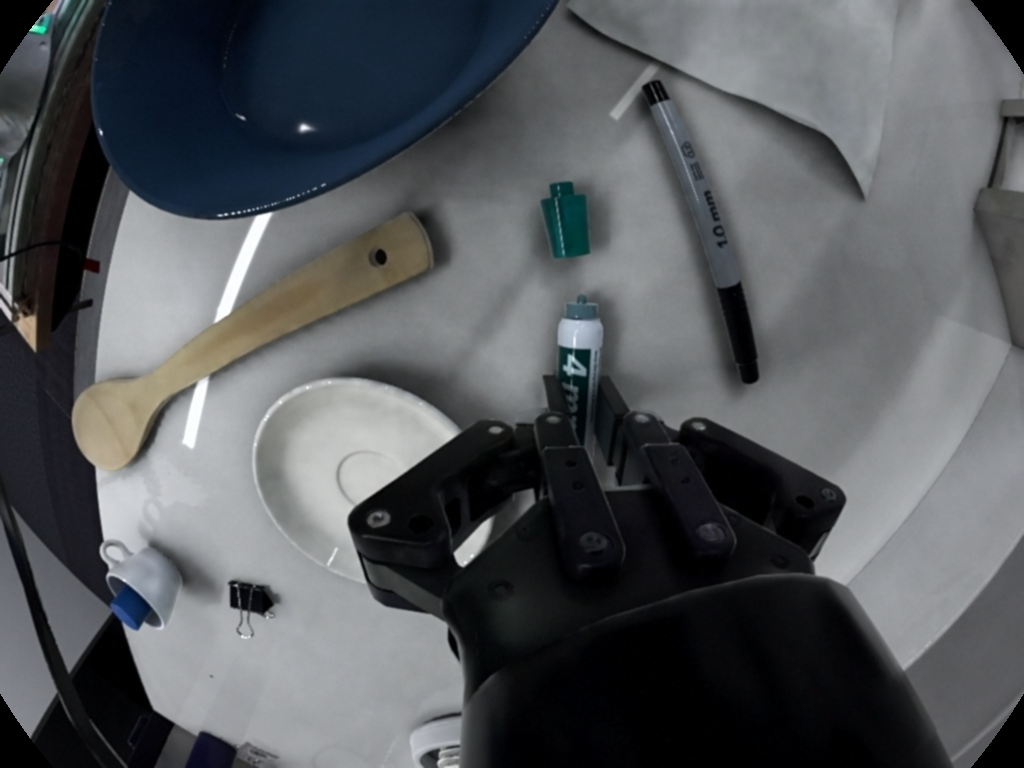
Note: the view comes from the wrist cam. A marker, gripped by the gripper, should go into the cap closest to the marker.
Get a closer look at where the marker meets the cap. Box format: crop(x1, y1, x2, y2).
crop(490, 230, 670, 410)
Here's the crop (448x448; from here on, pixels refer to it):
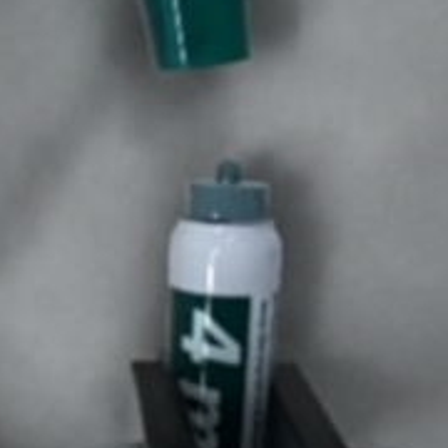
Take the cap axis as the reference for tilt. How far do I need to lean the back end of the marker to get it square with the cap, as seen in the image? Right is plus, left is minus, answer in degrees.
9°
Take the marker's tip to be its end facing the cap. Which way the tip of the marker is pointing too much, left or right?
It points too much to the right.
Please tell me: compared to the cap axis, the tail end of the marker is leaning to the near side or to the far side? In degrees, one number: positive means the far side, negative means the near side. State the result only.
-6
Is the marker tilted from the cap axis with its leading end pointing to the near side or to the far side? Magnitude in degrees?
6° to the far side
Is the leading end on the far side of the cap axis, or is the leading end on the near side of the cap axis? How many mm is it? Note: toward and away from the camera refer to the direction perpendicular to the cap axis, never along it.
Hard to tell from this view: probably between 16 mm to the near side and 3 mm to the far side. A closer look or another angle would help.
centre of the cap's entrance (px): (203, 63)
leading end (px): (228, 159)
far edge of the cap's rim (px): (203, 59)
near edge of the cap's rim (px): (203, 67)
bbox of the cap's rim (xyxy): [160, 57, 246, 69]
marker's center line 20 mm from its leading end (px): (223, 285)
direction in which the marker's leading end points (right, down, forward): [0.01, -0.96, -0.28]
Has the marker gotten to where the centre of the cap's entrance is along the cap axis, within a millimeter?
no
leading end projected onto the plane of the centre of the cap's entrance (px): (216, 61)
